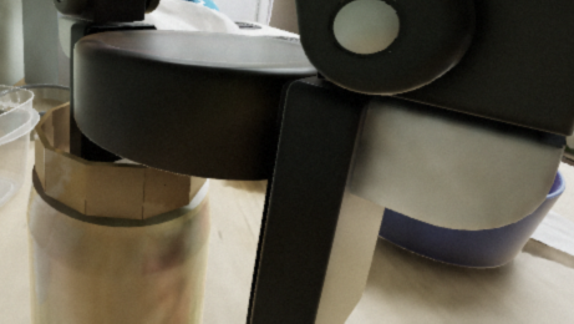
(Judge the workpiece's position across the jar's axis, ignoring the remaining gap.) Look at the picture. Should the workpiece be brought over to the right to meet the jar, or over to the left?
left

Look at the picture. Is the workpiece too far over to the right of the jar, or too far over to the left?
right

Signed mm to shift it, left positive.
16 mm

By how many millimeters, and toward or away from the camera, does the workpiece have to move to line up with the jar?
13 mm away from the camera.

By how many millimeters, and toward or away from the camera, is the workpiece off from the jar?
13 mm toward the camera.
